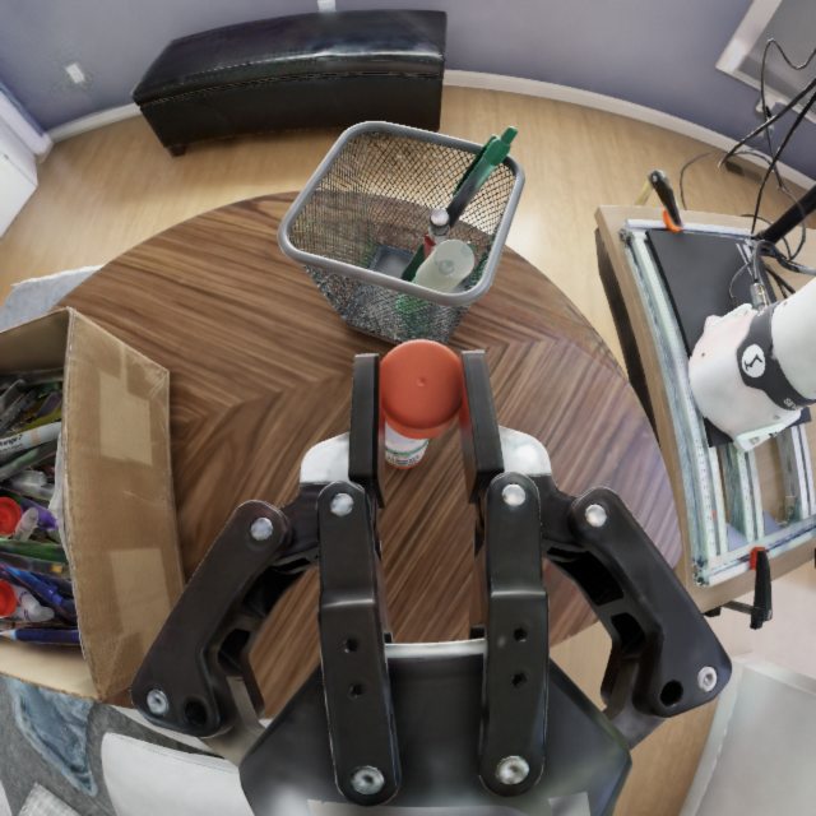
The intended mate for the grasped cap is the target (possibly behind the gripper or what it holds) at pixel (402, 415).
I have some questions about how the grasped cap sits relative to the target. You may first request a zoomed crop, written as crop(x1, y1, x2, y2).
crop(380, 350, 520, 490)
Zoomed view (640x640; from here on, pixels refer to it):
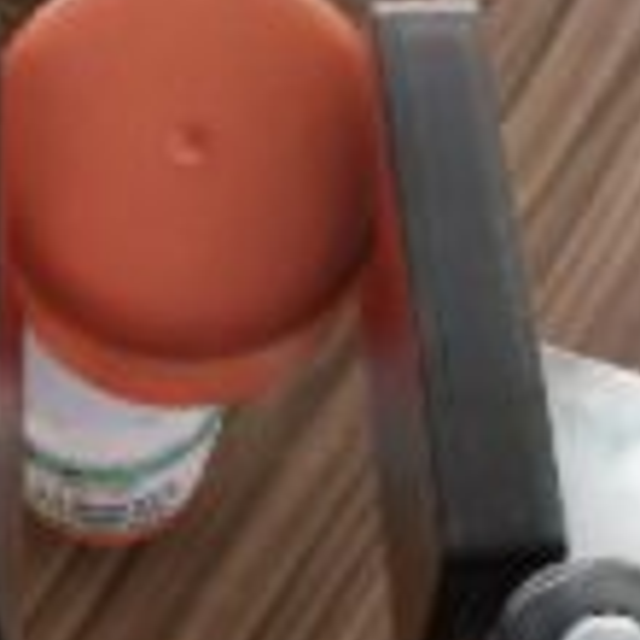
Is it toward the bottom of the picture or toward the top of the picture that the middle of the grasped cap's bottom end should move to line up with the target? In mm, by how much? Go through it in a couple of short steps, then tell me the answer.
Bottom at (181, 225), target at (102, 299)
Gap along the axis ≈ 29.8 mm
Pushed straight on, it lands at (169, 310)
Its miss has a component of 10.6 px toward the bottom of the picture
Scale that way ≈ 11.48 px/mm
Offset = 10.6 / 11.48 = 0.9 mm
=> 0.9 mm up
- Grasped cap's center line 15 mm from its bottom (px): (186, 170)
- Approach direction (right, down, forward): [-0.01, 0.22, 0.97]
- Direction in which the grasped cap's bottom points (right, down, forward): [0.00, 0.21, 0.98]
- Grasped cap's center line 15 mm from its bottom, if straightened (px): (189, 167)
